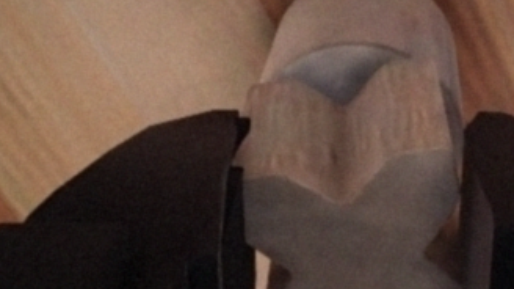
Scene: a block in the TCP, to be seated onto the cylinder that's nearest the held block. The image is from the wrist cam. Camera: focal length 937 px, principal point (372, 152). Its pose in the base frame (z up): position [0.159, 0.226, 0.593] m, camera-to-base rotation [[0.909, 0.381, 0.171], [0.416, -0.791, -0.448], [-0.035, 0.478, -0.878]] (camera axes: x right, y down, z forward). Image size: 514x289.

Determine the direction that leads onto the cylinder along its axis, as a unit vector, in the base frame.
[0.00, 0.00, -1.00]

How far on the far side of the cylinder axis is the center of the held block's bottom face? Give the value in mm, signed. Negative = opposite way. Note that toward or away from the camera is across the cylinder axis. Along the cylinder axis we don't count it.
0.1

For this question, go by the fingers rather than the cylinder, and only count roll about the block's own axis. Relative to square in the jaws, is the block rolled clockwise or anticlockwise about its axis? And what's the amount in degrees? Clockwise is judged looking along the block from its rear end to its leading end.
11° anticlockwise

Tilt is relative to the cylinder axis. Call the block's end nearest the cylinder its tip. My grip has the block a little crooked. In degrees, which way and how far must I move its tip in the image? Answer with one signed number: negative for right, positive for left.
-3°

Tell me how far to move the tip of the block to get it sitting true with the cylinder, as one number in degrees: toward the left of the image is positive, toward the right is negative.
-3°

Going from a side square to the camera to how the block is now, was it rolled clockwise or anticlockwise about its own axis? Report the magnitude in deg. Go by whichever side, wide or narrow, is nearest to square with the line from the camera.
9° anticlockwise
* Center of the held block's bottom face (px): (355, 157)
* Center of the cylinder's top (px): (355, 143)
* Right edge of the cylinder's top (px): (464, 155)
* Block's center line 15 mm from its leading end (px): (356, 219)
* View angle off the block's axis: 28°
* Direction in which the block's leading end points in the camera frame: [-0.02, -0.47, 0.88]
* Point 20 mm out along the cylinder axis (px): (346, 226)
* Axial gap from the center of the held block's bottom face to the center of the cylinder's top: 3.5 mm
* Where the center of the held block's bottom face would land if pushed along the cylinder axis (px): (357, 144)
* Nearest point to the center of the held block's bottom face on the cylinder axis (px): (354, 156)
